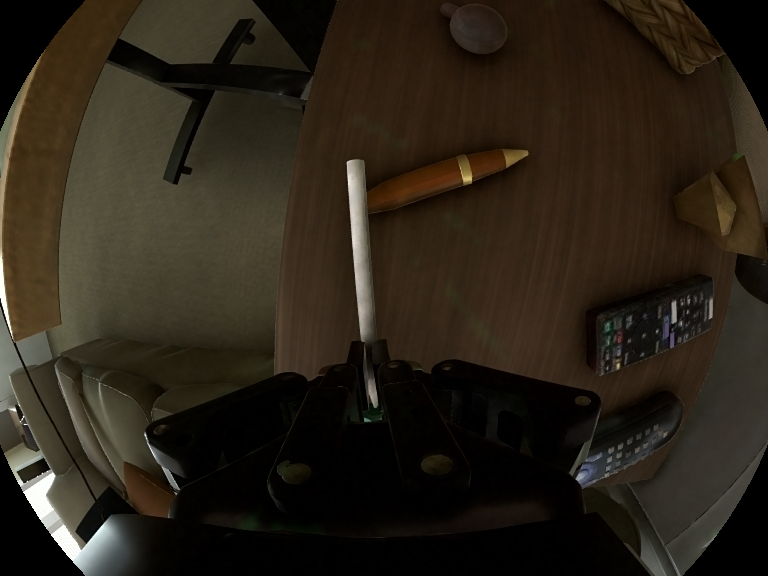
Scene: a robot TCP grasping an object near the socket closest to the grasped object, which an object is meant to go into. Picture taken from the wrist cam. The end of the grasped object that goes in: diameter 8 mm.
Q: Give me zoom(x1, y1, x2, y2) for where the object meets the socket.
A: zoom(320, 360, 420, 460)
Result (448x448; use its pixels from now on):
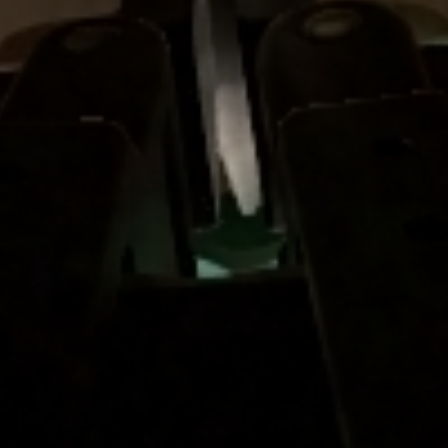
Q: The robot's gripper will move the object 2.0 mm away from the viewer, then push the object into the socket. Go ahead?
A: Not yet. That move goes the wrong way. Shift the object 2.0 mm toward the viewer. Then guide it straight in.
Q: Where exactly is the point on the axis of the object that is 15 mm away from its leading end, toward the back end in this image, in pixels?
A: (238, 103)
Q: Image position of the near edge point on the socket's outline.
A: (249, 250)
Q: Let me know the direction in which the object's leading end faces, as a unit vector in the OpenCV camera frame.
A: [0.07, 0.99, 0.13]
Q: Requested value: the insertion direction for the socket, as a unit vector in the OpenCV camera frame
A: [0.06, 0.99, 0.16]
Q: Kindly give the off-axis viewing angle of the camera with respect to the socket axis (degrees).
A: 57
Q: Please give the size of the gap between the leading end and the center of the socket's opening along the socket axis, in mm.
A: 1.2
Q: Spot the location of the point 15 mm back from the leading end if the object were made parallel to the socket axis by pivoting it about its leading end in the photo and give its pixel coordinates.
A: (239, 104)
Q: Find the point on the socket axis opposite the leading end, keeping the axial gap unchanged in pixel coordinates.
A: (246, 218)
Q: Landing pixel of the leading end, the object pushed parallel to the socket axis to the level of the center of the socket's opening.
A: (249, 217)
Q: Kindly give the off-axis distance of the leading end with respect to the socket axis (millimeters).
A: 2.0
